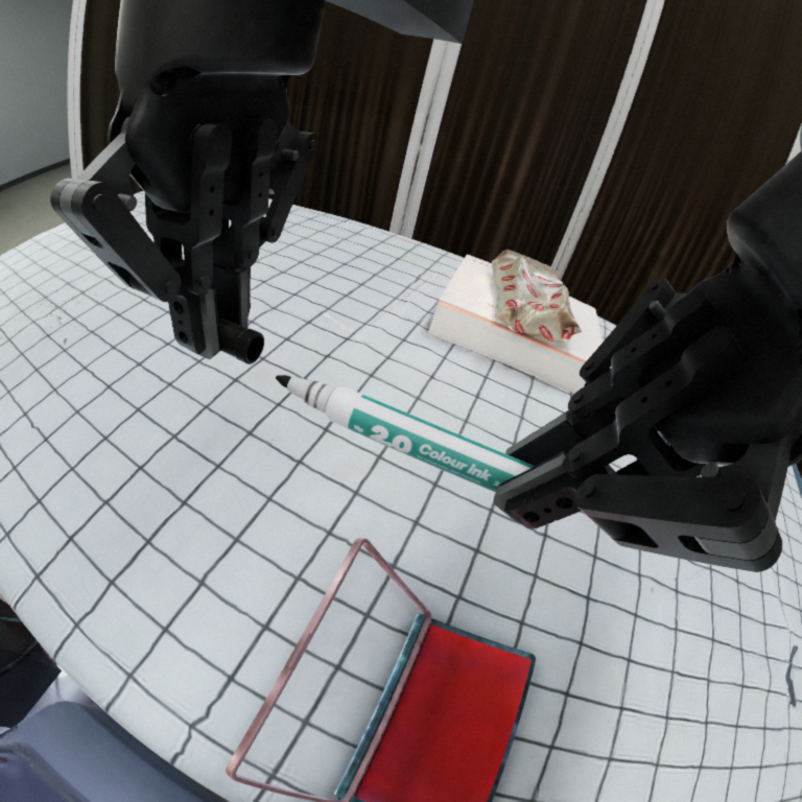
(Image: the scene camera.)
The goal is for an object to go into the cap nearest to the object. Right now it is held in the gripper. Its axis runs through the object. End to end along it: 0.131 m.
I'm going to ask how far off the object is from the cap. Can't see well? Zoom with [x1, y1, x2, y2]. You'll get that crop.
[210, 300, 350, 440]
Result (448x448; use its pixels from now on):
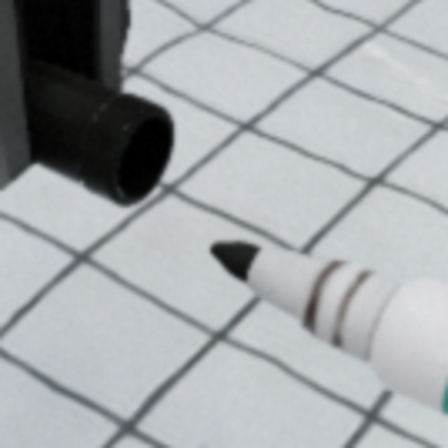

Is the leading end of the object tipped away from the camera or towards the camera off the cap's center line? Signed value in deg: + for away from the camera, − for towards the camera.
-2

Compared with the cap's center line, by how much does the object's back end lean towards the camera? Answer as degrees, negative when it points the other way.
-2

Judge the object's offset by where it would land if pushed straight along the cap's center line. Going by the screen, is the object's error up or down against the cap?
The error is down on the screen.

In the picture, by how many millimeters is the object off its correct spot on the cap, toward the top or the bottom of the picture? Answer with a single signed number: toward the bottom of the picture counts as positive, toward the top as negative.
+8 mm
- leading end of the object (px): (212, 246)
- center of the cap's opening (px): (144, 157)
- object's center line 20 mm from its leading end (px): (333, 300)
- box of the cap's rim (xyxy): [118, 116, 170, 198]
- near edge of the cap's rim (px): (124, 147)
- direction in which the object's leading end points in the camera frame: [-0.92, -0.38, 0.12]
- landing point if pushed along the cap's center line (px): (120, 204)
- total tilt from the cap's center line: 2°
